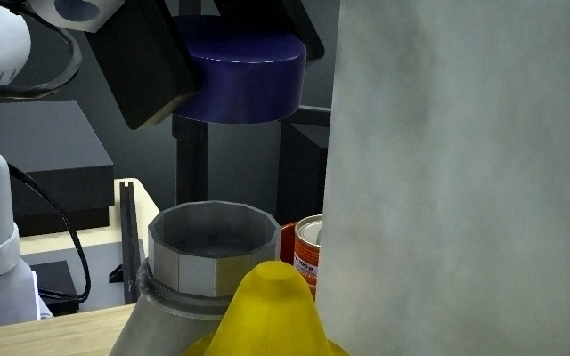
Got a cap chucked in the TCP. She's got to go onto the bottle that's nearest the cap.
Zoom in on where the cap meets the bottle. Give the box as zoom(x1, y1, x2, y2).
zoom(110, 0, 450, 340)
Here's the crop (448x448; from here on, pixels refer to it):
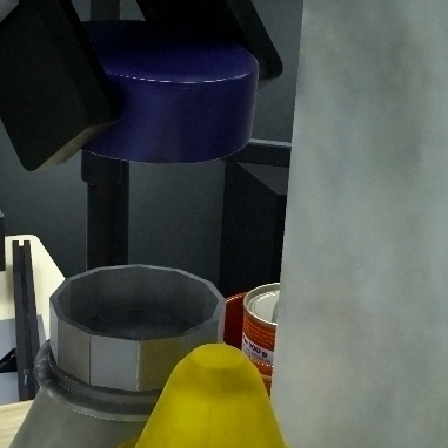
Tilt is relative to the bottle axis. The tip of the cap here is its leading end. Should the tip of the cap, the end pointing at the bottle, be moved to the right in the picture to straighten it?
Yes
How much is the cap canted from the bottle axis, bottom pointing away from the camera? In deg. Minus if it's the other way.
7.1
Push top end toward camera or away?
away
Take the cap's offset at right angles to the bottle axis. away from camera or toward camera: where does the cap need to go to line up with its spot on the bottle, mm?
toward camera, 6 mm
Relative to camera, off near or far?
Far
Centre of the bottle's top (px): [138, 298]
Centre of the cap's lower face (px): [145, 121]
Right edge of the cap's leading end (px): [250, 131]
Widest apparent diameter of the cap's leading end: 214 px
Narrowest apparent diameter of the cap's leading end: 77 px
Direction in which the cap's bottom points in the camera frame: [-0.13, 0.88, 0.46]
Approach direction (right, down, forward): [-0.06, 0.93, 0.36]
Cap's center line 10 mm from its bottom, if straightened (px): [147, 68]
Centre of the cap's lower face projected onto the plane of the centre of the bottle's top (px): [141, 286]
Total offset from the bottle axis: 6 mm
